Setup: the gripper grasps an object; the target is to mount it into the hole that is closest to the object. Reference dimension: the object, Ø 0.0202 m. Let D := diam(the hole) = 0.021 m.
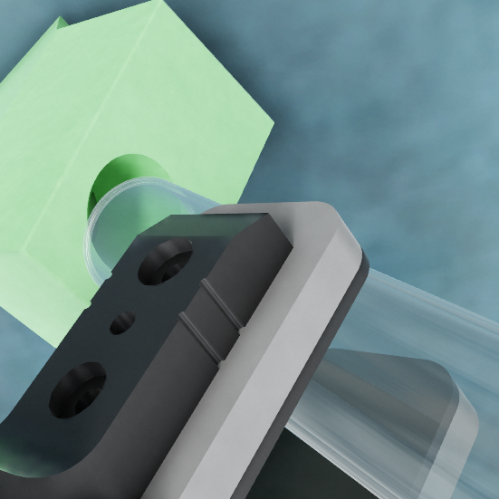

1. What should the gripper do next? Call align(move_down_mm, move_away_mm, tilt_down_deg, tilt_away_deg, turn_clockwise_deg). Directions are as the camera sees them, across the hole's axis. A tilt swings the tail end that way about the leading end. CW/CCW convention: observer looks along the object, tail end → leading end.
align(-3.7, 6.4, -15, 14, 0)
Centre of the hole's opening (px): (135, 215)
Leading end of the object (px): (140, 238)
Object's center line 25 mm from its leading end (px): (224, 287)
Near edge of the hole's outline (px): (87, 215)
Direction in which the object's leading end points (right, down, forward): [-0.35, -0.21, 0.92]
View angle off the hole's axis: 41°
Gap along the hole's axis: 8.2 mm
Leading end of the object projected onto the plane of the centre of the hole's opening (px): (107, 238)
